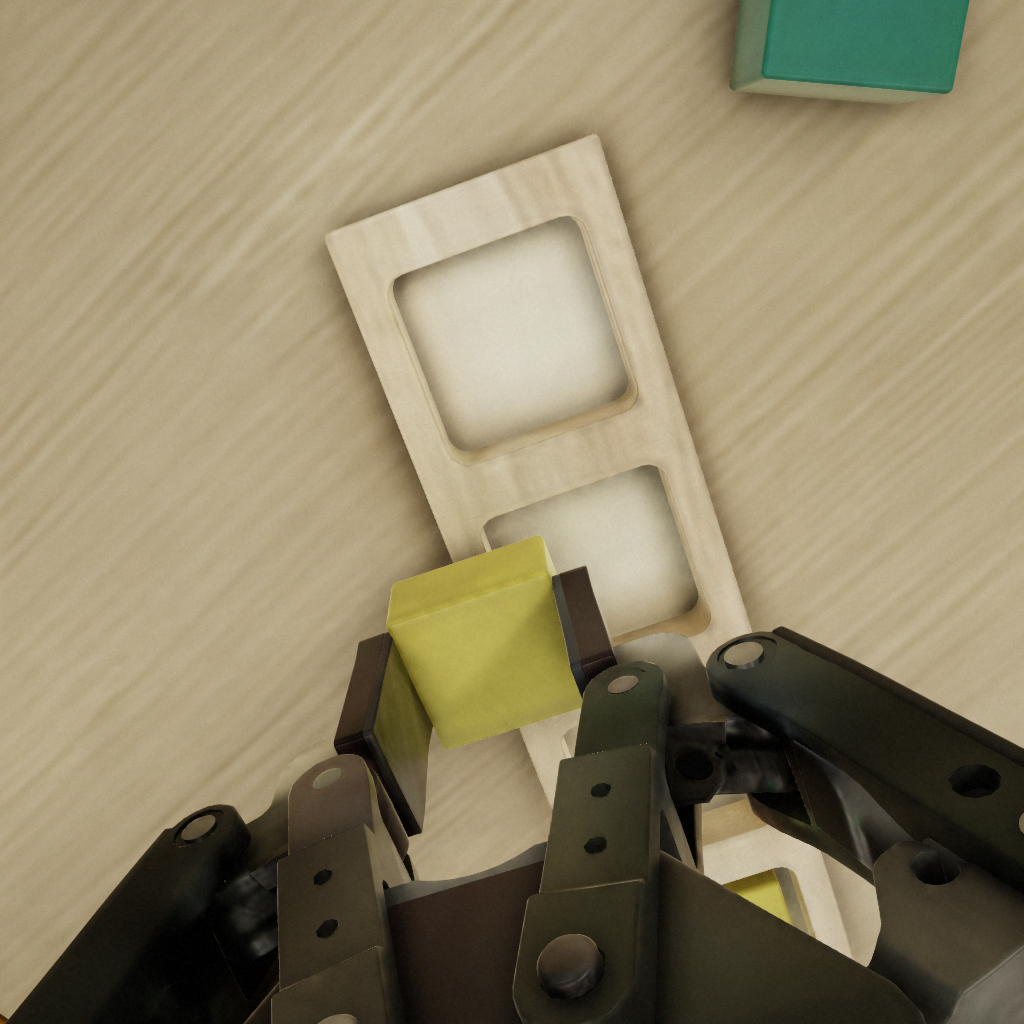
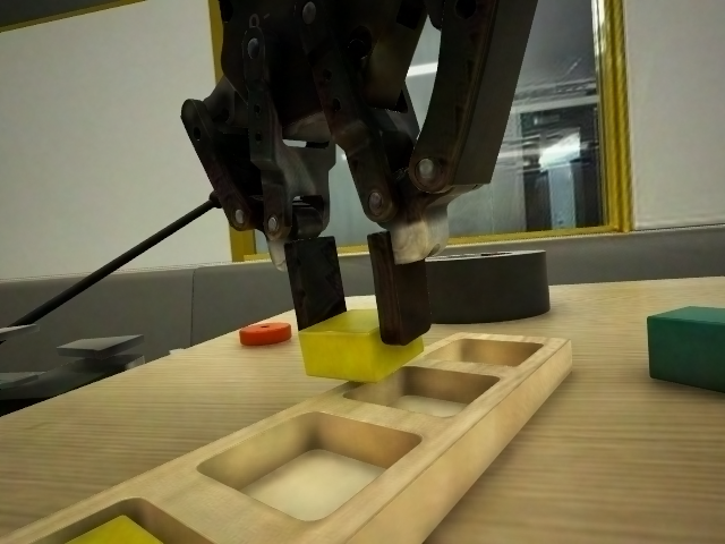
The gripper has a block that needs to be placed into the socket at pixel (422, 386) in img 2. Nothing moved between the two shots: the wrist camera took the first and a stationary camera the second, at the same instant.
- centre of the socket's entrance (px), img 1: (598, 577)
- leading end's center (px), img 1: (492, 621)
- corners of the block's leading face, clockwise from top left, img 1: (390, 582), (541, 531), (589, 658), (446, 704)
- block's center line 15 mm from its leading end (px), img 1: (493, 661)
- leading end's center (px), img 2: (366, 364)
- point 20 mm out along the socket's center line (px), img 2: (418, 325)
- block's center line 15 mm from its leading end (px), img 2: (358, 323)
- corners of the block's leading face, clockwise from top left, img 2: (305, 376), (358, 348), (425, 351), (376, 385)
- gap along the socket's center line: 4.9 mm
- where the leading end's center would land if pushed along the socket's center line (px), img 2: (367, 377)
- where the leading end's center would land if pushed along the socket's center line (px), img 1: (491, 611)
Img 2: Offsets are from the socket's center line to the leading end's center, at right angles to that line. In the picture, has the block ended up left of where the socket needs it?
Yes
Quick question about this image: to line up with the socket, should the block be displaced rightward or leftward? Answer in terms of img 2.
It should be displaced rightward.
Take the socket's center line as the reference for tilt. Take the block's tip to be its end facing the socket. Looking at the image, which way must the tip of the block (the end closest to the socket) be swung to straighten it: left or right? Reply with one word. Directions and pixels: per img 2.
left
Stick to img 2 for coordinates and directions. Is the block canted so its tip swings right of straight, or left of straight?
Right
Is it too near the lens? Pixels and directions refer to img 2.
No
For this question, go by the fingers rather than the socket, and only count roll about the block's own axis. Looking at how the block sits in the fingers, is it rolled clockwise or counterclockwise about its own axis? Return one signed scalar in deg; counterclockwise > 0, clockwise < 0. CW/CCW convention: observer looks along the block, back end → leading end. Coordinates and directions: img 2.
0
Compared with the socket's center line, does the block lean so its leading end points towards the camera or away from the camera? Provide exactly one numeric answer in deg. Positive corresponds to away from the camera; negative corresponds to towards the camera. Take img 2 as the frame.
4
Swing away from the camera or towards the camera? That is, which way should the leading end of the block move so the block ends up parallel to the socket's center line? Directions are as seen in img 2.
towards
